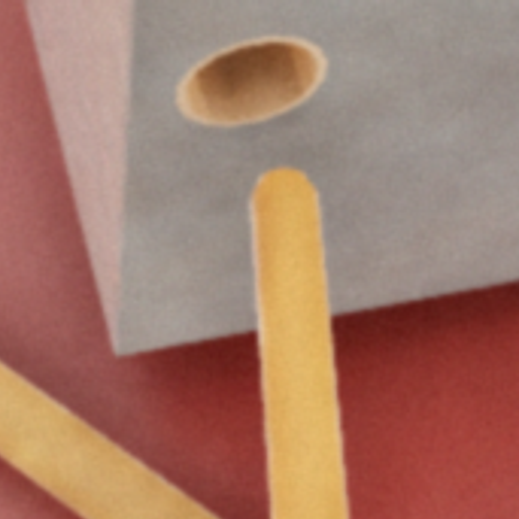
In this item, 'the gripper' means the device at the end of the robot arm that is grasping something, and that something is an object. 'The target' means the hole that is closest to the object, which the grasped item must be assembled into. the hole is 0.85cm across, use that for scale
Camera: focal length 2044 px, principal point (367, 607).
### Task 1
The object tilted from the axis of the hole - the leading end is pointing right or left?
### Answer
Right
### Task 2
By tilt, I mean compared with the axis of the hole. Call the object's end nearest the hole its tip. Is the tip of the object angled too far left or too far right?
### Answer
Too far right
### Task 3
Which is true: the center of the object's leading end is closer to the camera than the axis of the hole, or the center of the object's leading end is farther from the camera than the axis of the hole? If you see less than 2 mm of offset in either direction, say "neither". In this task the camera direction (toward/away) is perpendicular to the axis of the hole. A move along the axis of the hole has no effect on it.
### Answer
Farther
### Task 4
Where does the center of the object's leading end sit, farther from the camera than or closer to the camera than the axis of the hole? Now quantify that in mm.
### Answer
3 mm farther
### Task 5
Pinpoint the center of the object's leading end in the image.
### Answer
(282, 179)
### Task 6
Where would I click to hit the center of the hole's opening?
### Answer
(251, 82)
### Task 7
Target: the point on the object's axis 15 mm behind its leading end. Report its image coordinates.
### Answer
(300, 400)
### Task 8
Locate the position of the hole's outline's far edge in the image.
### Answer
(261, 116)
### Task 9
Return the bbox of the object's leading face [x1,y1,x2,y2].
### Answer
[248, 163, 316, 195]
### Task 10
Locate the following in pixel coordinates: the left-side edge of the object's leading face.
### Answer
(249, 183)
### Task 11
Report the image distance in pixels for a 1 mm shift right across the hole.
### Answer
16.0
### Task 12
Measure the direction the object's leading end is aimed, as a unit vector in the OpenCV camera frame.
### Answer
[-0.08, -0.96, 0.27]
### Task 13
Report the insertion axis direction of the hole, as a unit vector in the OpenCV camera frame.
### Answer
[-0.26, -0.93, 0.26]
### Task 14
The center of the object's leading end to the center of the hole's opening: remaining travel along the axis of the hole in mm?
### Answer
5 mm
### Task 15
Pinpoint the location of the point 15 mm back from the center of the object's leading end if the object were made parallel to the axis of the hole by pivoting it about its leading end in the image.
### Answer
(343, 393)
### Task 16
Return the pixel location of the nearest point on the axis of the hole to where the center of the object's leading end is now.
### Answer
(272, 156)
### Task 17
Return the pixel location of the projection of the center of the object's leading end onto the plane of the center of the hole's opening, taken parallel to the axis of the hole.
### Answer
(262, 108)
